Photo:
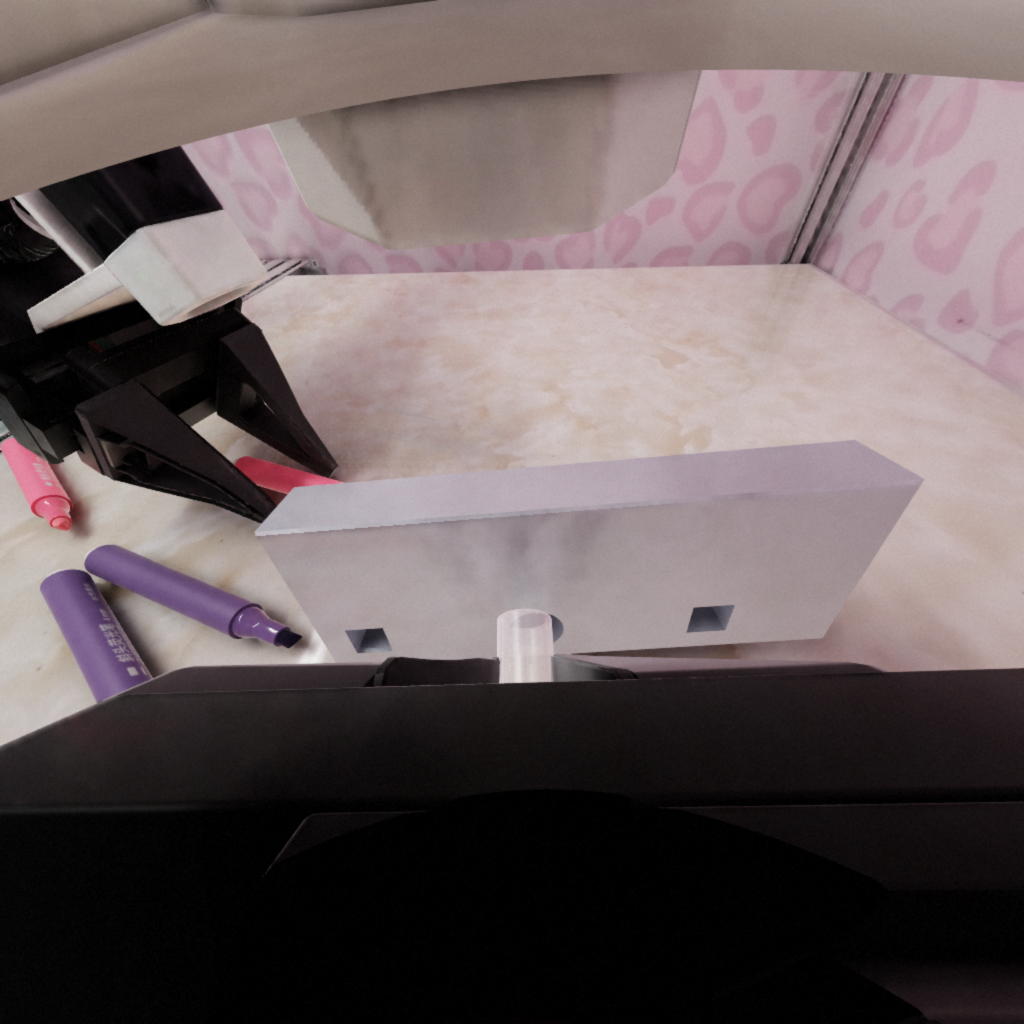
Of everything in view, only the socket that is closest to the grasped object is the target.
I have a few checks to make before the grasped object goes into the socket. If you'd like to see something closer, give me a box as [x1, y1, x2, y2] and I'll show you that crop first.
[410, 520, 600, 710]
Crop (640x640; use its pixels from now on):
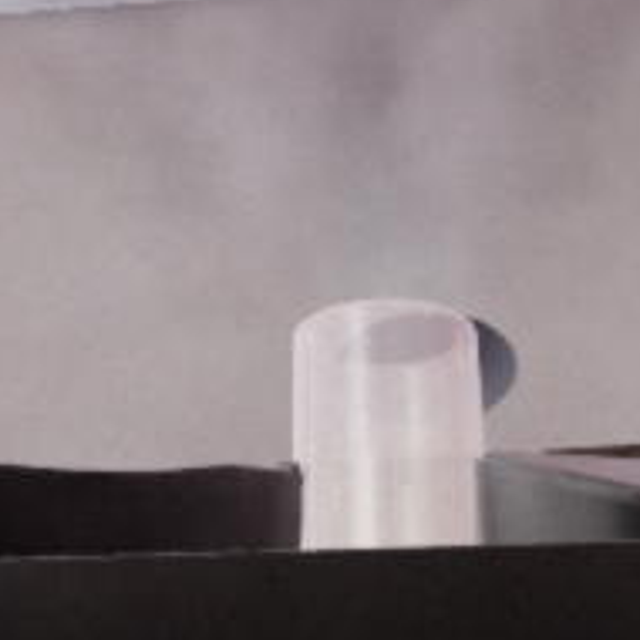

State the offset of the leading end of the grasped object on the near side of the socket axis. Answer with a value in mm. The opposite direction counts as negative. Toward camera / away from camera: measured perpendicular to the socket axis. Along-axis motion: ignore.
11.8

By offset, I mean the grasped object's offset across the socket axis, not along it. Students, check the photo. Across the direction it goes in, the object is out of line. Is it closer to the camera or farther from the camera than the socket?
Closer

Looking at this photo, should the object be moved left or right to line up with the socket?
It should be moved right.

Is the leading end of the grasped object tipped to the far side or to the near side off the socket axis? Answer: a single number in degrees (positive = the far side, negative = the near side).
-16

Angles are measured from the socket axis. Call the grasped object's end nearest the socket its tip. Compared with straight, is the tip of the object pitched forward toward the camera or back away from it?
The tip is pitched forward toward the camera.
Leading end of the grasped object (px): (385, 336)
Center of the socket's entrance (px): (425, 371)
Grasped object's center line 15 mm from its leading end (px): (390, 528)
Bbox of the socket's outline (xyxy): [334, 312, 517, 426]
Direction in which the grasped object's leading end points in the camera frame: [-0.01, -0.78, 0.62]
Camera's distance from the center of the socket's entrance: 12.0 cm
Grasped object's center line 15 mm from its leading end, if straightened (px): (392, 504)
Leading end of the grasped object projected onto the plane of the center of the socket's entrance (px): (382, 287)
